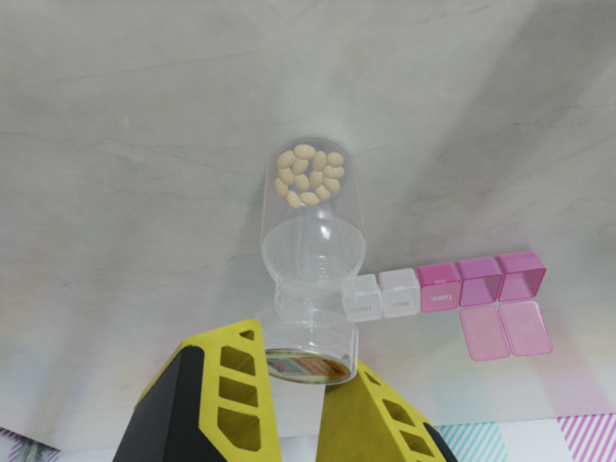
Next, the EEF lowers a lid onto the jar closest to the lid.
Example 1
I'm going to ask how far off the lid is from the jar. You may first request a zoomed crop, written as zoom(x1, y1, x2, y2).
zoom(200, 170, 420, 390)
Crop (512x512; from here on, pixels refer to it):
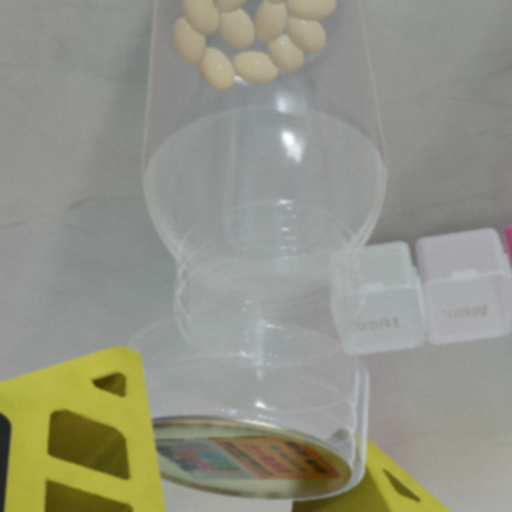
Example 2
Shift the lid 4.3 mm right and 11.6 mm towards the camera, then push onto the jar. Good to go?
Not yet. That move goes the wrong way. Tilt the lid's tail end 8° right and 6° towards the camera, pivoting on its leading end. Shift the lid 4.3 mm right and 11.6 mm away from the camera. Then push it straight on.
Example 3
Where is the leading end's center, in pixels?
(246, 368)
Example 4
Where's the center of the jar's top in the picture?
(271, 324)
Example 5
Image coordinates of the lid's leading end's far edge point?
(251, 412)
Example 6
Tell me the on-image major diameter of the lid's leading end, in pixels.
245
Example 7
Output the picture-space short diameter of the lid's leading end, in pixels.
96
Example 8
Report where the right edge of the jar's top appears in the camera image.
(363, 321)
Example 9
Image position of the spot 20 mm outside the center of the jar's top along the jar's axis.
(275, 430)
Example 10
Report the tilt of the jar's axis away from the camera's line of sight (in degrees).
59
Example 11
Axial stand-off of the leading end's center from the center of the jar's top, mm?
14.9 mm
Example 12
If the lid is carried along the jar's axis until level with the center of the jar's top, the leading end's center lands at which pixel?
(245, 289)
